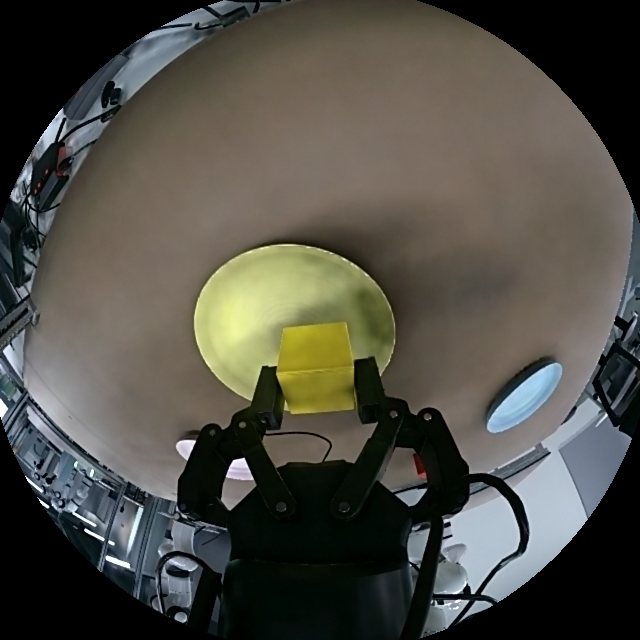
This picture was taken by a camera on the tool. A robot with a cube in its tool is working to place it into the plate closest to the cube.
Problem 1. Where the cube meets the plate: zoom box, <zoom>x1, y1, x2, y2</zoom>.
<zoom>120, 160, 510, 550</zoom>
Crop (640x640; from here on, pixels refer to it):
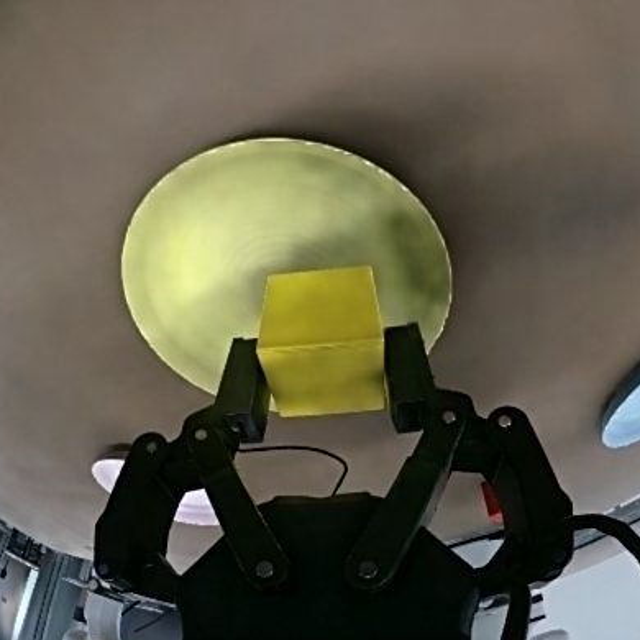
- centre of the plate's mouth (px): (280, 311)
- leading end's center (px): (324, 307)
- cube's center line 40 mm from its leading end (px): (325, 368)
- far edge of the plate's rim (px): (277, 409)
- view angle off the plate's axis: 40 deg
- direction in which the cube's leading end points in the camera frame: [-0.02, -0.58, 0.82]
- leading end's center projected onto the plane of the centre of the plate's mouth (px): (324, 299)
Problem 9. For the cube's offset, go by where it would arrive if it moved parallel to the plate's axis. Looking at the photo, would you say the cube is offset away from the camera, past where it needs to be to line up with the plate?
No
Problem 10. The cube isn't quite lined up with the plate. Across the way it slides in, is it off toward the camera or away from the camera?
toward
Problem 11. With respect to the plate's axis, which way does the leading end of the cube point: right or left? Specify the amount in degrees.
left, 1 deg
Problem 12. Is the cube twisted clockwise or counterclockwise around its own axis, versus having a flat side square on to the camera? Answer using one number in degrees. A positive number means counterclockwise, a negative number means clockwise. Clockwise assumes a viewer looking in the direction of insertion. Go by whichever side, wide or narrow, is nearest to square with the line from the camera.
+6
